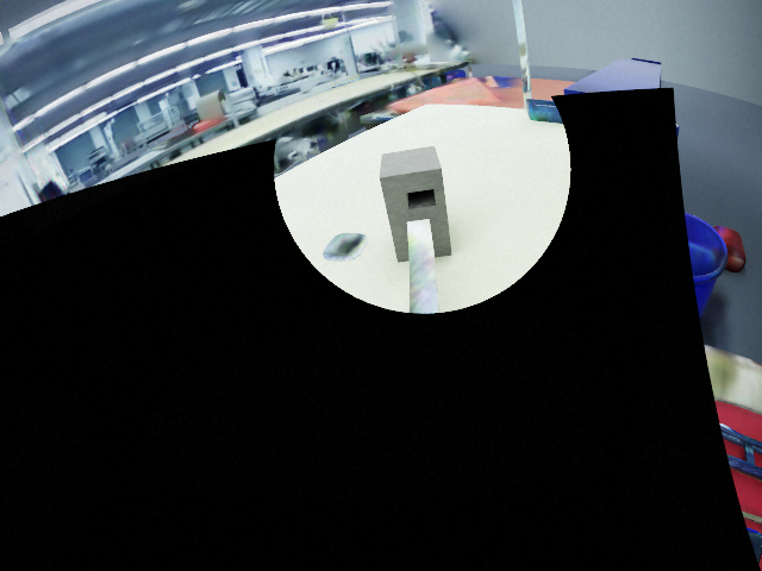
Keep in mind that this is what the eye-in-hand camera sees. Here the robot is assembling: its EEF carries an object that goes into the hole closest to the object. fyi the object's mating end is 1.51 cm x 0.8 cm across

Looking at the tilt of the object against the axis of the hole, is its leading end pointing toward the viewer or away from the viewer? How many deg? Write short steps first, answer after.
If it were straight, the object would be seen about 30° from end-on
It's seen about 35° from end-on
Its rear end leans 35 - 30 = 5° away from the viewer, so its leading end points toward the viewer
So: Toward, 5 degrees

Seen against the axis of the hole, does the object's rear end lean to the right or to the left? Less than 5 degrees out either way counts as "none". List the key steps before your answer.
Leading end at [418, 225]
50 mm back along its center line: [423, 275]
If it were straight, that would be at [422, 269]
The difference has a component of 0.2 px to the right
At about 1.77 px/mm, that's 0.2 / 1.77 = 0.1 mm
Its rear end leans asin(0.1 / 50) = 0° that way
So: none

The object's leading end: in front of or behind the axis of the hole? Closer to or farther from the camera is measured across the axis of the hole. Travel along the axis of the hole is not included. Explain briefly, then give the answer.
Leading end at [418, 225], hole at [421, 199]
Gap along the axis ≈ 27.9 mm
Pushed straight in, it lands at [416, 206]
Its miss has a component of 6.8 px away from the viewer
Scale that way ≈ 1.21 px/mm
Offset = 6.8 / 1.21 = 5.6 mm
So: Behind

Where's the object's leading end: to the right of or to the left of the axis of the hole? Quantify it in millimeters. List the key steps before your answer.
Leading end at [418, 225], hole at [421, 199]
Gap along the axis ≈ 27.9 mm
Pushed straight in, it lands at [416, 206]
Its miss has a component of 5.4 px to the left
Scale that way ≈ 1.36 px/mm
Offset = 5.4 / 1.36 = 4.0 mm
So: Left, 4.0 mm

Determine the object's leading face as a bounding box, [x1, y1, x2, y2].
[406, 218, 430, 231]

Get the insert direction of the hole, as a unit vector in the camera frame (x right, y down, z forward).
[0.04, -0.63, 0.78]

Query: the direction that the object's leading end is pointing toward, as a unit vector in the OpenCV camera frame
[0.02, -0.70, 0.71]

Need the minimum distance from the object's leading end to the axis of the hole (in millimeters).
6.9 mm
